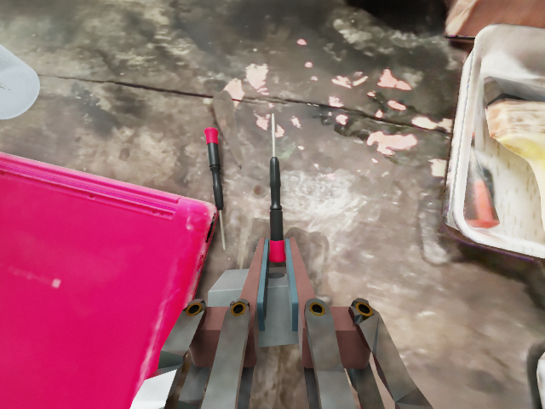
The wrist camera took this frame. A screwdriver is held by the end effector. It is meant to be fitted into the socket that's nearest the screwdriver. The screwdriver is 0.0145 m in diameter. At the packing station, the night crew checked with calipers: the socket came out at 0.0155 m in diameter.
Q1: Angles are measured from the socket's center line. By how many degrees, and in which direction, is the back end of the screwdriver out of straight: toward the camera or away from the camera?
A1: 4.2°, toward the camera
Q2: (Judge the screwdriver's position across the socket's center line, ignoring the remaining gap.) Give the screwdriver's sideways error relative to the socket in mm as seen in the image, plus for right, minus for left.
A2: +2.7 mm
